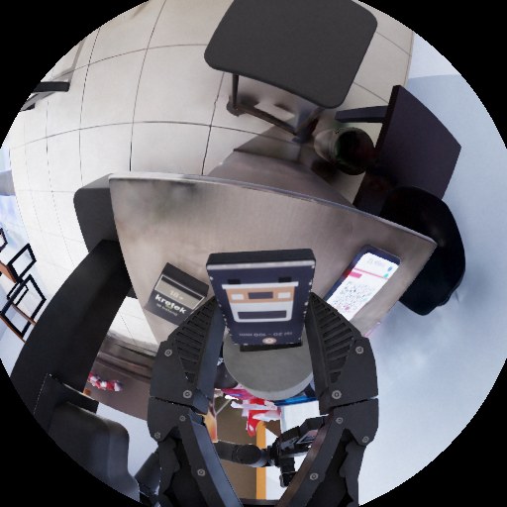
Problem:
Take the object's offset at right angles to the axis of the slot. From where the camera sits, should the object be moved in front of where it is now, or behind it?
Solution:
behind

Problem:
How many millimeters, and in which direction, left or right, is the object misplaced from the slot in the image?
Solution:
3 mm, left

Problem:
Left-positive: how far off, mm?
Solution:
3 mm

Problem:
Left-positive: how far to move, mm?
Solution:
-3 mm

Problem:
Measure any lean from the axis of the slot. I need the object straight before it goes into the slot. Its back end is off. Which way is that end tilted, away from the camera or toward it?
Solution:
Toward the camera.

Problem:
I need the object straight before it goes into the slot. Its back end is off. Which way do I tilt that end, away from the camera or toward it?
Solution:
Away from the camera.

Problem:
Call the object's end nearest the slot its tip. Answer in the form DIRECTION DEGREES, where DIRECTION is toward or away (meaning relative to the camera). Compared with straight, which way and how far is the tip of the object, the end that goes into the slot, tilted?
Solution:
away 2

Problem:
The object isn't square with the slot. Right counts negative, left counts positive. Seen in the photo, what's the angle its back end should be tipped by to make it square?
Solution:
5°

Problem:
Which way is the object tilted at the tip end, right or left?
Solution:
Left

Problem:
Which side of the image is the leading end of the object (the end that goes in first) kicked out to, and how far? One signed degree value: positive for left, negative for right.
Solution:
5°
